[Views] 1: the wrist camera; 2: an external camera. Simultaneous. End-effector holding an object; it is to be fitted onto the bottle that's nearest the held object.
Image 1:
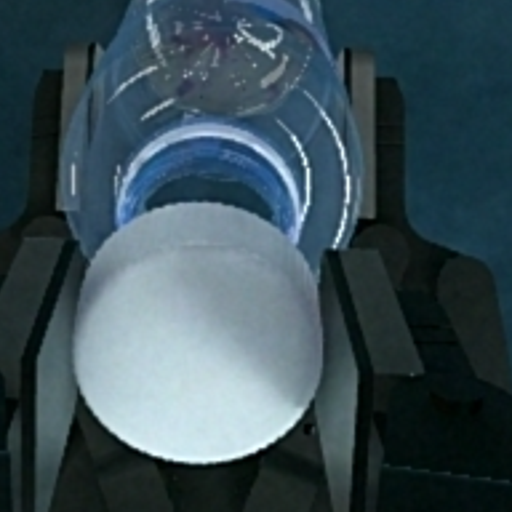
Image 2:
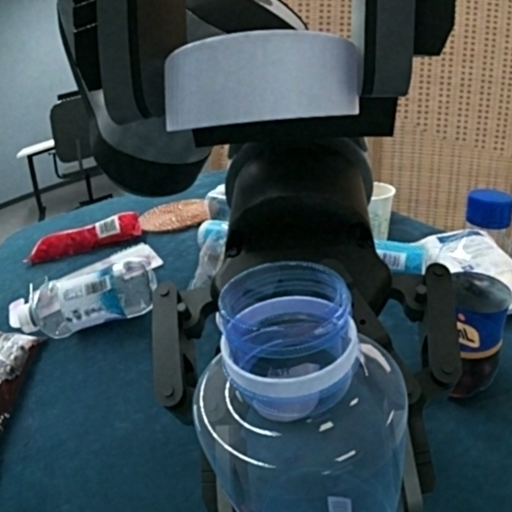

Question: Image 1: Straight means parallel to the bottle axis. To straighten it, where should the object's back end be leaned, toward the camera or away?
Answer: It should be leaned toward the camera.
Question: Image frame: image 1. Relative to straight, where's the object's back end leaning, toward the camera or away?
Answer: It's leaning away from the camera.
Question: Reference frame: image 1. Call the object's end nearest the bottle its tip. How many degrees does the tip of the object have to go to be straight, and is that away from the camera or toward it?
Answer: 5°, away from the camera
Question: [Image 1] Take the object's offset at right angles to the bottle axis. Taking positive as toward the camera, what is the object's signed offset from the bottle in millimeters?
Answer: +5.0 mm
